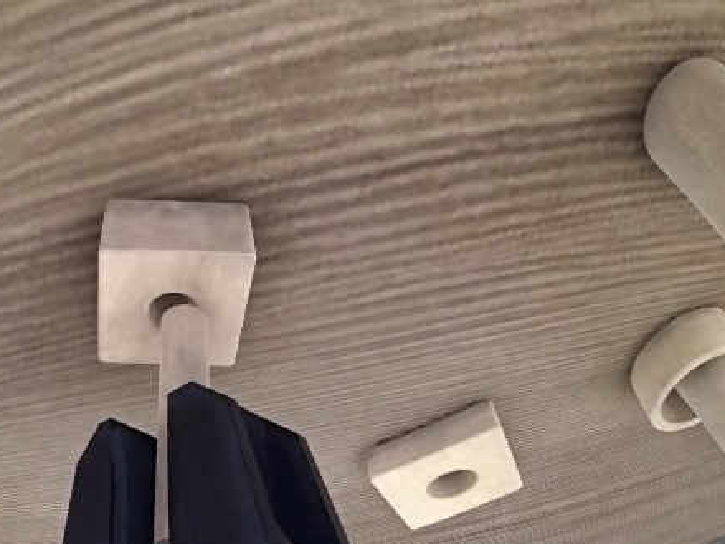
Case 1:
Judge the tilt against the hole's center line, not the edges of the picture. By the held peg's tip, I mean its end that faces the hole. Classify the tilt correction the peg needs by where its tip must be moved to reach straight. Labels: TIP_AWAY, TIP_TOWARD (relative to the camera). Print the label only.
TIP_AWAY

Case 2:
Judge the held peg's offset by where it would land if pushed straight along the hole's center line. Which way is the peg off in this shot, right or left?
It's off to the right.
